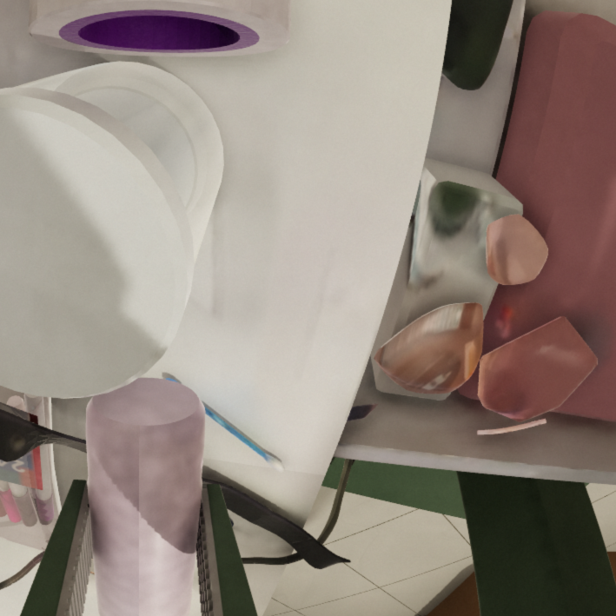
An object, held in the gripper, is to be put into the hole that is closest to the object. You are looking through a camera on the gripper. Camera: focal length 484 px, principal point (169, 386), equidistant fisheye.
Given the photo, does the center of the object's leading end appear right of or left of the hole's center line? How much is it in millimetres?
Left, 0.8 mm

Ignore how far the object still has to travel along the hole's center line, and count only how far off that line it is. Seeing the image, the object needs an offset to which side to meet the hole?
The right

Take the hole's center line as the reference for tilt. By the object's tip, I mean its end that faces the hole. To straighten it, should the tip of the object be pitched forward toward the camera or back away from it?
The tip should be pitched forward toward the camera.

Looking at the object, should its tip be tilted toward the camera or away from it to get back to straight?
toward

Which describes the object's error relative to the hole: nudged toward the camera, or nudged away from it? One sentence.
It's nudged away from the camera.

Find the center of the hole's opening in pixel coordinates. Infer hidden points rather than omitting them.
(159, 35)

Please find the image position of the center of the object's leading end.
(145, 399)

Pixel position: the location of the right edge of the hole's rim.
(239, 40)

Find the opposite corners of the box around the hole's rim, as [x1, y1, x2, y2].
[78, 15, 239, 49]

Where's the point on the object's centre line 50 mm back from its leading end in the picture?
(144, 525)

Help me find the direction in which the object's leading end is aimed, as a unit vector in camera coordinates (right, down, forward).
[0.04, -0.91, -0.42]

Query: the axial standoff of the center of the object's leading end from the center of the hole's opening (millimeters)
101.1 mm

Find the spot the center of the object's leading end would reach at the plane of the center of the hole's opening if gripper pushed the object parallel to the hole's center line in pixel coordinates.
(155, 38)
